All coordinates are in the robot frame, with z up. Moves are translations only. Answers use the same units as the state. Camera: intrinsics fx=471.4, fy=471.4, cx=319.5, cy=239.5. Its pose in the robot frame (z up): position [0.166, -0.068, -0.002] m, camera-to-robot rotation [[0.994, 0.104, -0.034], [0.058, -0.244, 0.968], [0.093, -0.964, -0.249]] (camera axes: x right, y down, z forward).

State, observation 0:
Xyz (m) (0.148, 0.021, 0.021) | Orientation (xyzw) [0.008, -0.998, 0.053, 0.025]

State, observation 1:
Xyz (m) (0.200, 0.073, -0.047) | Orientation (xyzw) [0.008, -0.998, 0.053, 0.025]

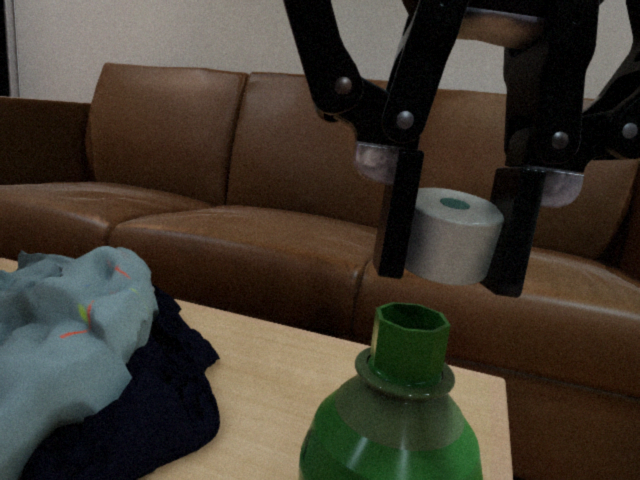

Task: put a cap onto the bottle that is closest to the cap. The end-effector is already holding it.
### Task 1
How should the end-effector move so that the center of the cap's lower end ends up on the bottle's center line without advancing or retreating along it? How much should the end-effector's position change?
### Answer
(-0.006, -0.002, 0.000)

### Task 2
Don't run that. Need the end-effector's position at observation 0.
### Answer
(0.148, 0.021, 0.021)

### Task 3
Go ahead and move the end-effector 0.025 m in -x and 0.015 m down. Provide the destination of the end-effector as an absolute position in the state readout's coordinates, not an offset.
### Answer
(0.175, 0.073, -0.062)
